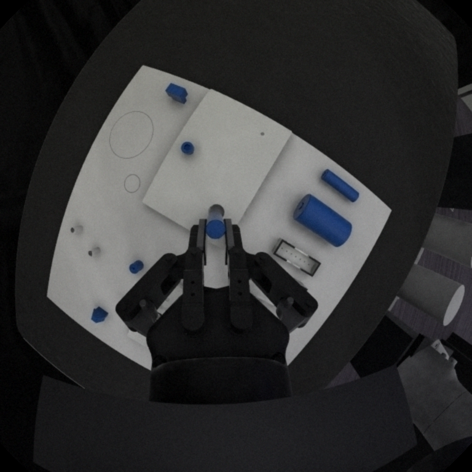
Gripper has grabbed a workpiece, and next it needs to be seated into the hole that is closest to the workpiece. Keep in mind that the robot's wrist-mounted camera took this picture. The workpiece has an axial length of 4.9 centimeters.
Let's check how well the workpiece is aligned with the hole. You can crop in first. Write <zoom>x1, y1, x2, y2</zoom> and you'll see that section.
<zoom>160, 170, 260, 270</zoom>
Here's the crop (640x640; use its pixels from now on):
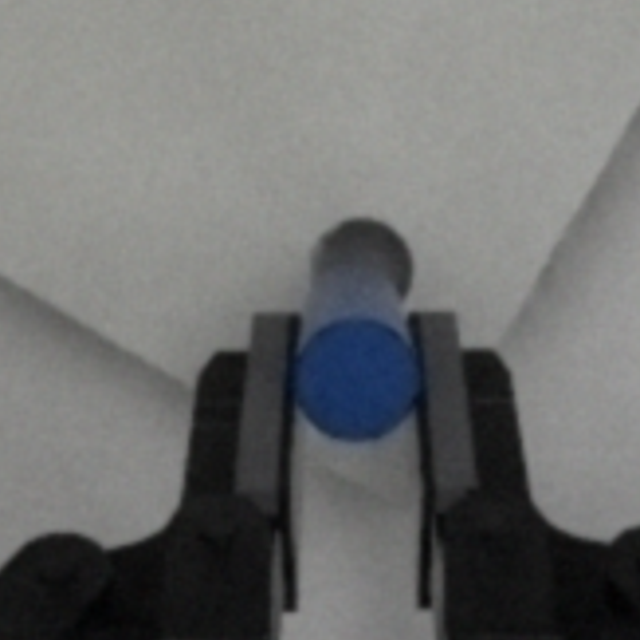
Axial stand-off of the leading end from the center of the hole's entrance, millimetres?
Hard to tell when looking along the axis: probably 0 to 23 mm. A side view would settle it.
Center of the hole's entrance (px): (360, 270)
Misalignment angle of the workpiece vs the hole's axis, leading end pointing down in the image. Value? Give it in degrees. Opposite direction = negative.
-6
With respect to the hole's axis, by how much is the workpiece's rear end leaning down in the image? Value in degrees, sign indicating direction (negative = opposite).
6
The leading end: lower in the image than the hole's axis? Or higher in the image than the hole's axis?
Lower
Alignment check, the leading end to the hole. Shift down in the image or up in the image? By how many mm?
6.6 mm up
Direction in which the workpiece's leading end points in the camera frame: [-0.11, -0.25, 0.96]
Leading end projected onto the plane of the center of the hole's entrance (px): (354, 312)
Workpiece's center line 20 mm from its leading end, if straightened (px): (339, 324)
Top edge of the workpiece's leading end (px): (351, 264)
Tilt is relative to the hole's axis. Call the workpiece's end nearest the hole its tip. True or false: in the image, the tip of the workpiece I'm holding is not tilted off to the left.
False
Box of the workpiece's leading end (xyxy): [302, 264, 401, 362]
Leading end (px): (352, 314)
